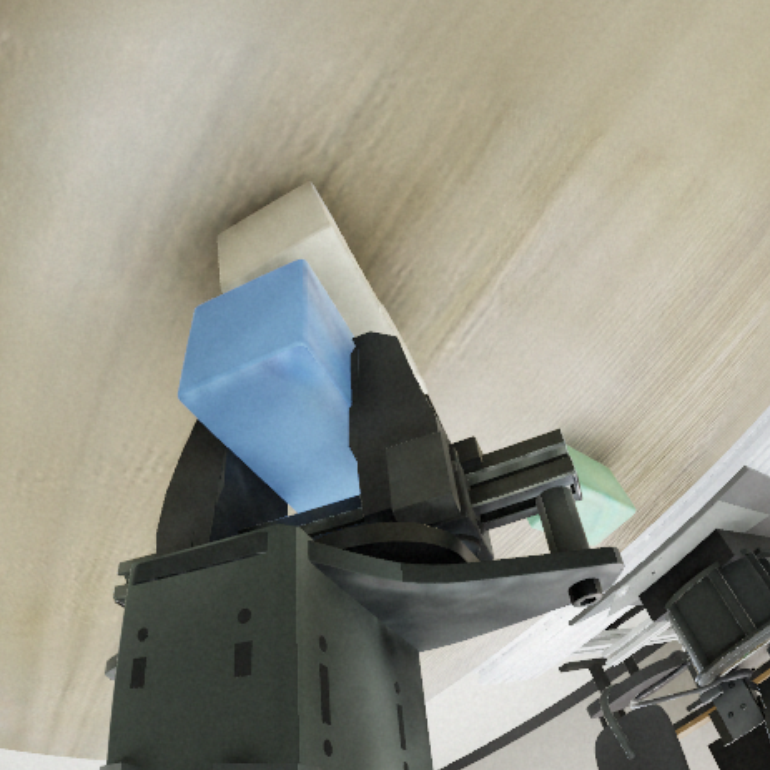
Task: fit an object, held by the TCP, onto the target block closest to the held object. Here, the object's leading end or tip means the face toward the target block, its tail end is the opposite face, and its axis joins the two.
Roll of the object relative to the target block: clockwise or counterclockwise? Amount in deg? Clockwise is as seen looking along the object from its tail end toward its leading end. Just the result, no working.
0°
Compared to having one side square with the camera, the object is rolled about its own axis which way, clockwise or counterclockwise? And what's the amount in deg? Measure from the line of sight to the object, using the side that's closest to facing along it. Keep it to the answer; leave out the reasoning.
27° counterclockwise
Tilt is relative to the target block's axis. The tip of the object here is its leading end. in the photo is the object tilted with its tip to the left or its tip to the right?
right
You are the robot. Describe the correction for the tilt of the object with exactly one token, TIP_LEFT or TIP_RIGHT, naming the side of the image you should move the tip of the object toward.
TIP_LEFT
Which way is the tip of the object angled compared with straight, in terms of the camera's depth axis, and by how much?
Toward the camera, 3°
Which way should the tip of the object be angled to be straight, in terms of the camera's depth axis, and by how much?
Away from the camera, 3°
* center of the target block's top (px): (336,348)
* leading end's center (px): (310,368)
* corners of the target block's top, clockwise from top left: (218,290), (333,224), (430,394), (340,441)
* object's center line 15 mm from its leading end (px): (312,414)
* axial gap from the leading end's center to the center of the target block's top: 4.4 mm
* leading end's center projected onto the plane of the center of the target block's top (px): (307,357)
